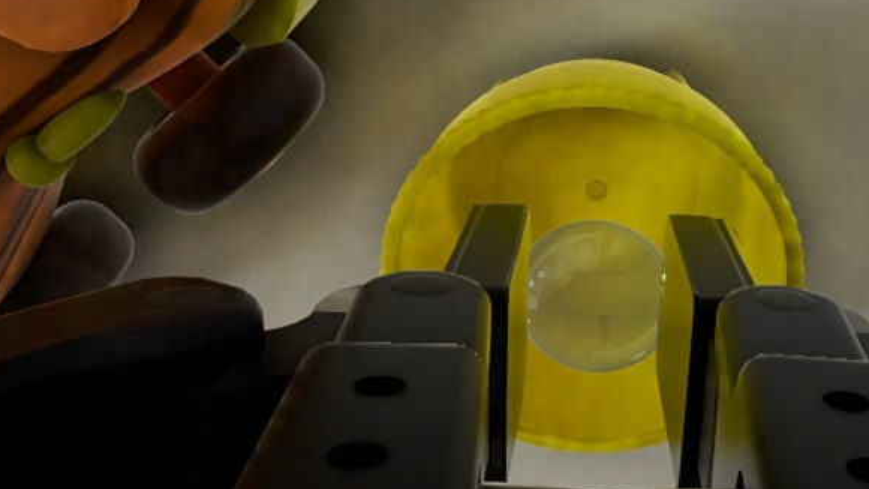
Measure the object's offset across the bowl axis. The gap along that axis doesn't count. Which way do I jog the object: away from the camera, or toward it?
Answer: away
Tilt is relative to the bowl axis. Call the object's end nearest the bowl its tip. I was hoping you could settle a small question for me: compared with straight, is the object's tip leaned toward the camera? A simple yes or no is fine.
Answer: No
